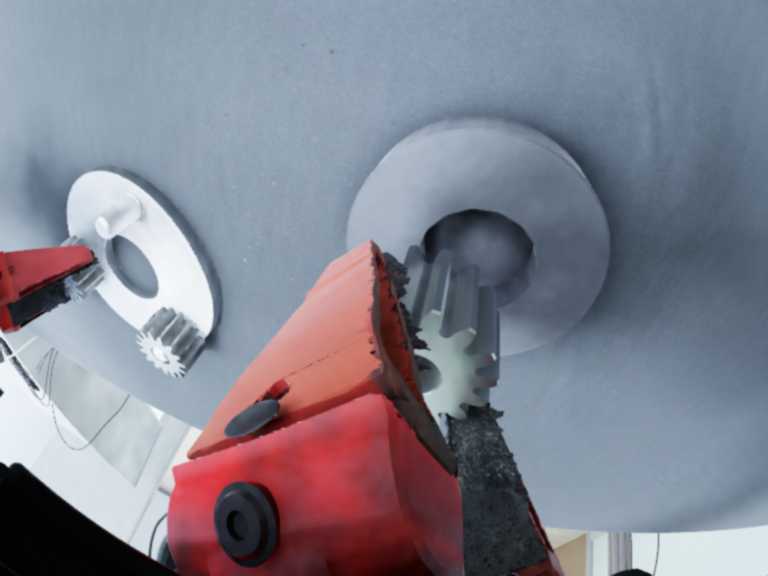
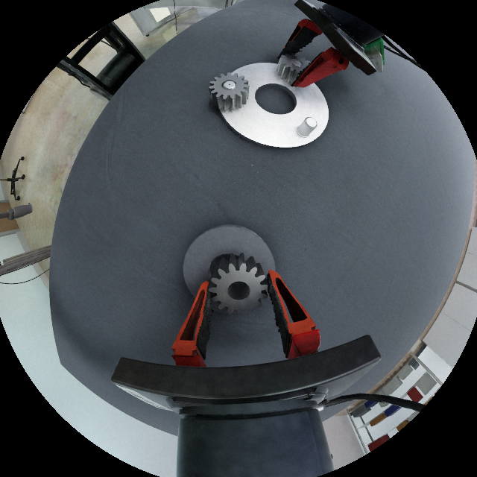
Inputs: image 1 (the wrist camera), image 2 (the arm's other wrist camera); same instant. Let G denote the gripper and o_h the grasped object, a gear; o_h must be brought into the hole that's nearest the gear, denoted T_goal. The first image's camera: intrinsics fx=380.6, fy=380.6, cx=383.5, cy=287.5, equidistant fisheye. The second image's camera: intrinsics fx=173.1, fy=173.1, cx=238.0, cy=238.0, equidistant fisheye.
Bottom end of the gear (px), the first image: (424, 309)
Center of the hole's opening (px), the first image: (476, 264)
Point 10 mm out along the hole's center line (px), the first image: (475, 280)
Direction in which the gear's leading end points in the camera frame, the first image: [0.23, -0.58, 0.78]
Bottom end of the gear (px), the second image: (238, 276)
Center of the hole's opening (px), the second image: (228, 273)
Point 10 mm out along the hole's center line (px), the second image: (227, 277)
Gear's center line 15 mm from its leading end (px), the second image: (238, 284)
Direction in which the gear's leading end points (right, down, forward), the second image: [-0.02, -0.19, 0.98]
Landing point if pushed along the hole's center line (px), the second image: (238, 264)
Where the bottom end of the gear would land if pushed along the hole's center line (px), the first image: (439, 248)

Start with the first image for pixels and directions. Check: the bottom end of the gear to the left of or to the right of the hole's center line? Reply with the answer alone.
Left

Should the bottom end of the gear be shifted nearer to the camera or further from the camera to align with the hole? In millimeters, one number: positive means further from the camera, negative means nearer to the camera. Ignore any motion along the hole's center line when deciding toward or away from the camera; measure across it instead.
4

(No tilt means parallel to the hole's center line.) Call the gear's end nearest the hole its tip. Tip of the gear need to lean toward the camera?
Yes

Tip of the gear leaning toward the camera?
No

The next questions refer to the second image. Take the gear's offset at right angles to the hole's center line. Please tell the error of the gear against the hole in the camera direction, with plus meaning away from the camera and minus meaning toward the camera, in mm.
-11 mm

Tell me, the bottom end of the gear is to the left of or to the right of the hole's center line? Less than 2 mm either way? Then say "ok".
Right

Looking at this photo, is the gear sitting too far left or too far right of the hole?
It's sitting too far right.

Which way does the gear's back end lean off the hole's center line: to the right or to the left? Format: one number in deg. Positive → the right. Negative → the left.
1

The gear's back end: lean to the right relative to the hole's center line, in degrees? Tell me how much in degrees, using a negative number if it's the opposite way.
1
